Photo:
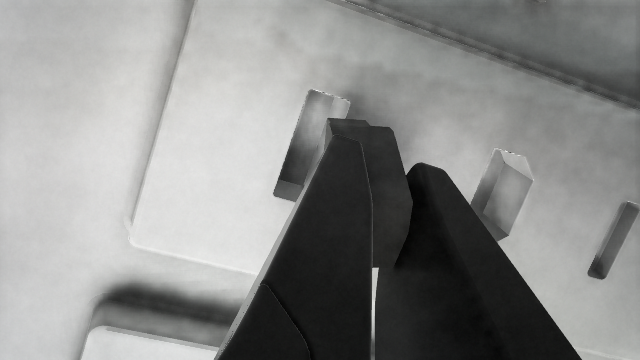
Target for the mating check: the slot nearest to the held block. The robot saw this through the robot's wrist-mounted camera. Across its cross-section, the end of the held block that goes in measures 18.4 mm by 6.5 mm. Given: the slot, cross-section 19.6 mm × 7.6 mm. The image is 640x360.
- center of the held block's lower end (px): [340, 172]
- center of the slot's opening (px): [311, 149]
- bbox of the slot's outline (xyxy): [272, 88, 351, 206]
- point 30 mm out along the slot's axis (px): [352, 214]
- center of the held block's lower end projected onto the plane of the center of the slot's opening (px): [337, 166]
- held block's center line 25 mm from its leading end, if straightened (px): [381, 230]
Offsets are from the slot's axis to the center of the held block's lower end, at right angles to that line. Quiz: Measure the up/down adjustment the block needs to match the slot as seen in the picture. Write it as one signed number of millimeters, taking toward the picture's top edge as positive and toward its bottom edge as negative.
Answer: +3.4 mm
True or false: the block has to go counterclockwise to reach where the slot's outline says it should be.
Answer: False.
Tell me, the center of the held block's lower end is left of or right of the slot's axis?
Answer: right
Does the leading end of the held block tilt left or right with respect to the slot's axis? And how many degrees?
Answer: right, 2 degrees
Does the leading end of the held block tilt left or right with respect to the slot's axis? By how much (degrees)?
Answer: right, 2 degrees
